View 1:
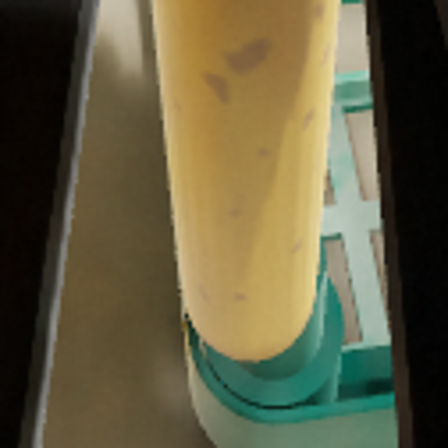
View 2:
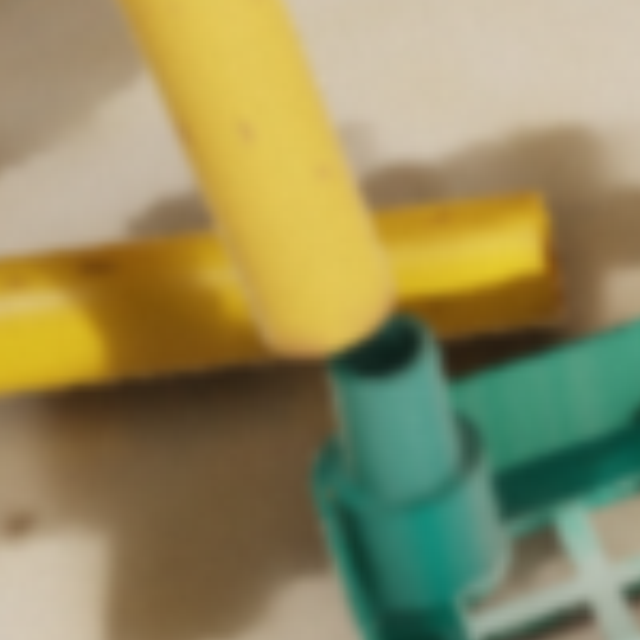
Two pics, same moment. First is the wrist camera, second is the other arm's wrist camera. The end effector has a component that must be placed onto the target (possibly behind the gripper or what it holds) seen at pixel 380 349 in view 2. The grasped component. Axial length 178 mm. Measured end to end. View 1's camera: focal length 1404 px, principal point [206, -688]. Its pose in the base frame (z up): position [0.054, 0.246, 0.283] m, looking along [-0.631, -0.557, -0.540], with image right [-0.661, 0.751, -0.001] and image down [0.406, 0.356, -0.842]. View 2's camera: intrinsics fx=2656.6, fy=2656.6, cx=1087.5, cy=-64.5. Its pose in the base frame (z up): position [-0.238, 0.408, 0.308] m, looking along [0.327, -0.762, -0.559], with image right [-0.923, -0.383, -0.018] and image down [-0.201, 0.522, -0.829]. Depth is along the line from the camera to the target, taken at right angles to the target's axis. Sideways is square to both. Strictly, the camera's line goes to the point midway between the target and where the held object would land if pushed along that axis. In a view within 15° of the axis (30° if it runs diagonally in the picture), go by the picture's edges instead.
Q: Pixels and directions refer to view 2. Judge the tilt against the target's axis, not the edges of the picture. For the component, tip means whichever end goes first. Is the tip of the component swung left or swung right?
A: It's swung right.

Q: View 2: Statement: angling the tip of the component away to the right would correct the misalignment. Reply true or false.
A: false

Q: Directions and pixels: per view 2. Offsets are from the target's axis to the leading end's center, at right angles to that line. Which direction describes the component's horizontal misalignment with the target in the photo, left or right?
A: Left

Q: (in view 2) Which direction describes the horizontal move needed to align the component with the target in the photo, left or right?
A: Right

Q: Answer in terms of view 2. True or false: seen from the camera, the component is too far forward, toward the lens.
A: False

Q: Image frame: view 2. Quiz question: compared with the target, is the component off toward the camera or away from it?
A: Away from it

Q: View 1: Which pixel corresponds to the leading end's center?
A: [248, 281]

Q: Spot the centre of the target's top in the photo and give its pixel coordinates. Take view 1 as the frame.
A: [275, 256]

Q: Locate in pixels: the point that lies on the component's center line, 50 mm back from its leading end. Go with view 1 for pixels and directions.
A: [247, 149]

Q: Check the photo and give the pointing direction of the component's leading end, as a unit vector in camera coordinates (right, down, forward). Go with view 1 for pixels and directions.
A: [0.02, 0.77, 0.64]

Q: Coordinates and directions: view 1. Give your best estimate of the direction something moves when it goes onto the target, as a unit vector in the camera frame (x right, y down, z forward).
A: [0.00, 0.84, 0.54]

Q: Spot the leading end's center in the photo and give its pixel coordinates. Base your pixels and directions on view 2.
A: [329, 308]

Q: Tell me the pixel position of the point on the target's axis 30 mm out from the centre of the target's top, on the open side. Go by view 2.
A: [343, 188]

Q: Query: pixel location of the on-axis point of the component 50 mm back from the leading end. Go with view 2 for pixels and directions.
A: [217, 35]

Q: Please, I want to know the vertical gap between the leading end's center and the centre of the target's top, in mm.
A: 5.9 mm

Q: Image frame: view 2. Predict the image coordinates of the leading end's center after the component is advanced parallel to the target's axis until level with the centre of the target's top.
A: [336, 339]

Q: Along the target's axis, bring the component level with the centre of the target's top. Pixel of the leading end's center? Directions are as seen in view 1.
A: [248, 299]

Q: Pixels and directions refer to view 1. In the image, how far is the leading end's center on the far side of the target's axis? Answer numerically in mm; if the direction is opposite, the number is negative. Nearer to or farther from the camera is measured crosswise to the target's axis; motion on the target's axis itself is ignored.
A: -6.1
